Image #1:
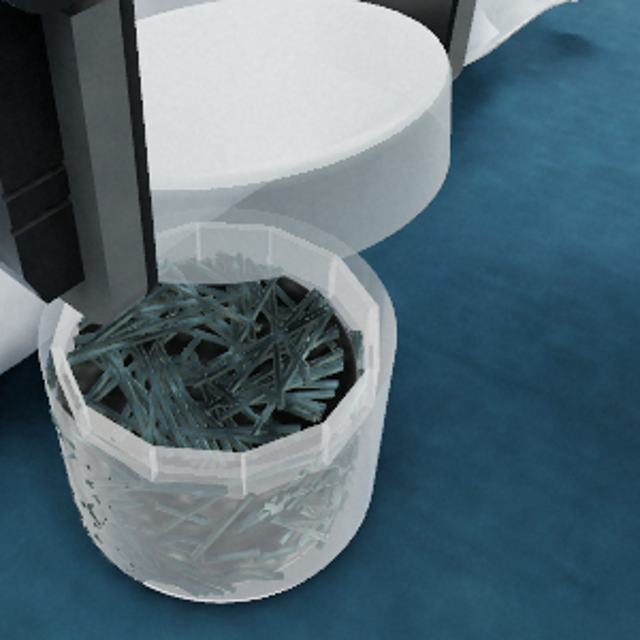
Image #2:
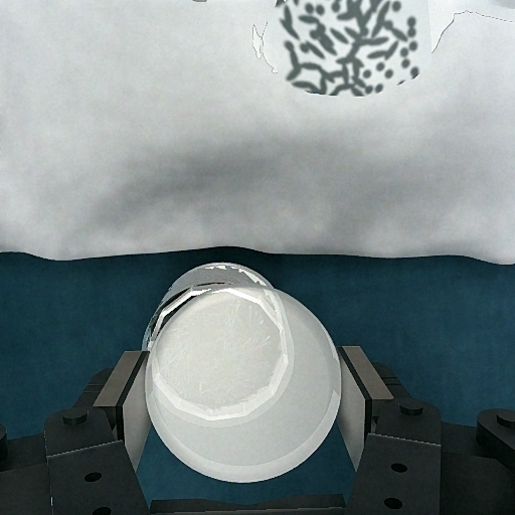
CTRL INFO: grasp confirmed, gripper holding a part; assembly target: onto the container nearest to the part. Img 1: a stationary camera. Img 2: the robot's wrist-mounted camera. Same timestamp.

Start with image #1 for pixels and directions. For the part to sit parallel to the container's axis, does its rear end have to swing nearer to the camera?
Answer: yes

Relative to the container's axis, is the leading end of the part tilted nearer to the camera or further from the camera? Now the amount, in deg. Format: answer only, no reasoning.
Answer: nearer, 7°

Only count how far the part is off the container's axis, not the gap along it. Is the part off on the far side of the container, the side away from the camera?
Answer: Yes

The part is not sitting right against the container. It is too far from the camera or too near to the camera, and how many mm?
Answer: Too far from the camera, by 8.1 mm.

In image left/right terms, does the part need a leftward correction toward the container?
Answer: Yes

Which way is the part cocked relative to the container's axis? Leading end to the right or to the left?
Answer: right
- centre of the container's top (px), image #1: (217, 326)
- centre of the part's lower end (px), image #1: (241, 160)
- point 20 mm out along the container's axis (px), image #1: (213, 220)
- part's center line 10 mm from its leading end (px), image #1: (231, 90)
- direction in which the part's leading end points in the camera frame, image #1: [0.13, 0.77, 0.62]
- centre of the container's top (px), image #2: (218, 355)
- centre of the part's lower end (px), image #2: (243, 374)
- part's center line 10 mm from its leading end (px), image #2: (243, 383)
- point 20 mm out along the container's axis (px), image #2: (215, 379)
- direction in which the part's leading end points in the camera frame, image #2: [-0.03, -0.01, 1.00]
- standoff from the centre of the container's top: 23.4 mm
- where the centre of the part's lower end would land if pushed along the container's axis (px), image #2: (243, 347)
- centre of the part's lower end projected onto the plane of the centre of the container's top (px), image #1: (243, 287)

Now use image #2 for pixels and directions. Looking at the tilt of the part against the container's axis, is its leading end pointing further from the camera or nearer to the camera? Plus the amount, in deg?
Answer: further, 10°

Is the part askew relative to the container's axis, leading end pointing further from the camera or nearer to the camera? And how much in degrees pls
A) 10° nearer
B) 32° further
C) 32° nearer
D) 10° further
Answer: D
